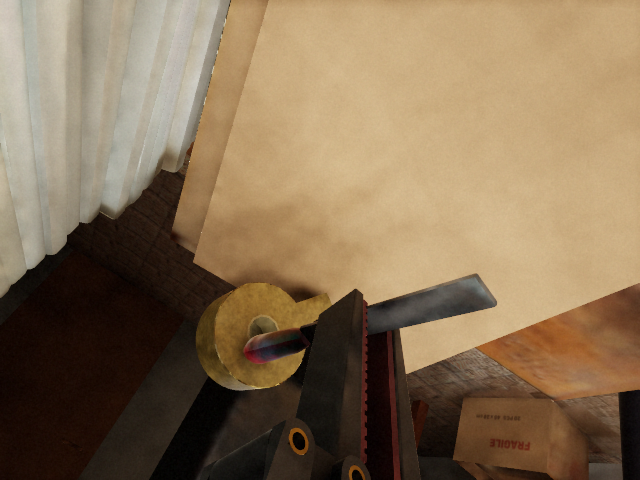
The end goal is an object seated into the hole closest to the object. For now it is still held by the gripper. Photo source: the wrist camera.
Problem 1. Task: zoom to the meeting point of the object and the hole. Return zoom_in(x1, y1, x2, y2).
zoom_in(180, 300, 310, 430)
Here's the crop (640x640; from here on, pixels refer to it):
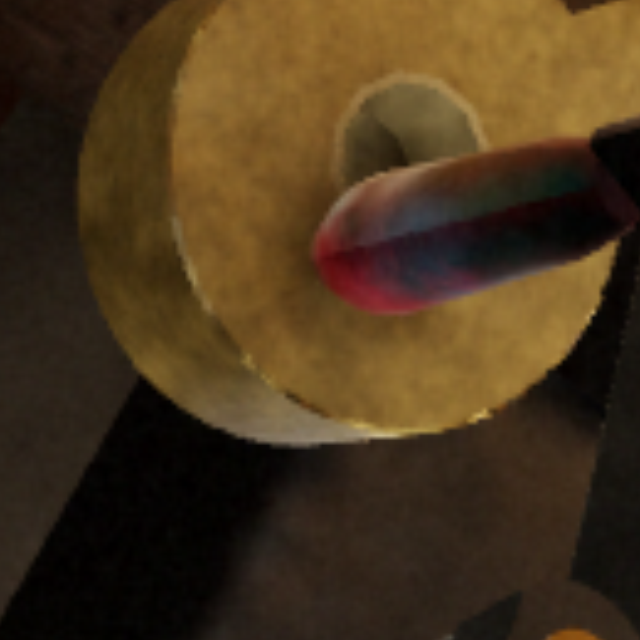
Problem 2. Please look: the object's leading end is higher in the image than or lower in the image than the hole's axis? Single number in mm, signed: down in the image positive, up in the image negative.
9
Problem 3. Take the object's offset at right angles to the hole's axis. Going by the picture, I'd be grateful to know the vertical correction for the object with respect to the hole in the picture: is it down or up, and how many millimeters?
Up, 9 mm
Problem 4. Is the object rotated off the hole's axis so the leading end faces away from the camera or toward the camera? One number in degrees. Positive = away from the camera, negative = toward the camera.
-1.0
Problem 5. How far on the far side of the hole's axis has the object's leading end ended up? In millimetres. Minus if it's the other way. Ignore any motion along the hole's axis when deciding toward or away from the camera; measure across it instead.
-13
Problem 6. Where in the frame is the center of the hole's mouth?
[413, 161]
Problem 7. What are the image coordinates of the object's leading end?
[347, 255]
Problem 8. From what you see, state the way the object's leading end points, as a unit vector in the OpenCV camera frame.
[-0.59, 0.32, 0.74]
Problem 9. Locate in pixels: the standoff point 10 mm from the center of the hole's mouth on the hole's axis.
[451, 149]
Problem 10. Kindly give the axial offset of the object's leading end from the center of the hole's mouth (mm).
1 mm
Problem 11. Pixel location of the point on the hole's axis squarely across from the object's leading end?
[417, 160]
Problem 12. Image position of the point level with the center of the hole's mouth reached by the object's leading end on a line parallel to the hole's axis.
[343, 256]
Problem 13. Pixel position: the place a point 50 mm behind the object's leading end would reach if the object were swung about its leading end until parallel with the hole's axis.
[563, 200]
